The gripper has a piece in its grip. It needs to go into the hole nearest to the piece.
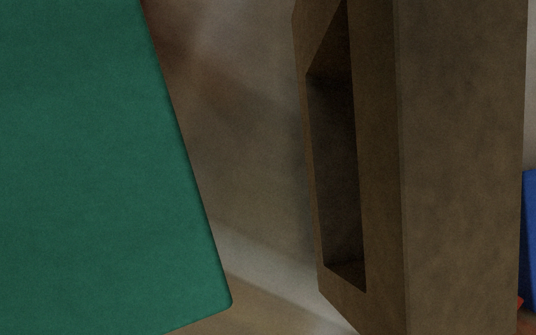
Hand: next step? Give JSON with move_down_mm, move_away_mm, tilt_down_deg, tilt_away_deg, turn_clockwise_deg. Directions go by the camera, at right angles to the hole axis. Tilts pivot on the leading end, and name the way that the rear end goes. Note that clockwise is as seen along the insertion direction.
{"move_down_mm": 4.3, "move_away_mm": 1.1, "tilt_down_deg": -5, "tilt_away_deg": 11, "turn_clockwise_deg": 3}
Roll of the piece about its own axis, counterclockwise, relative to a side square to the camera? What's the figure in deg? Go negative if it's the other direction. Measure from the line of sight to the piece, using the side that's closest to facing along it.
15
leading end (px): (181, 148)
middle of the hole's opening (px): (331, 168)
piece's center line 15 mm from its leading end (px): (91, 150)
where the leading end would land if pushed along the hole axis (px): (332, 155)
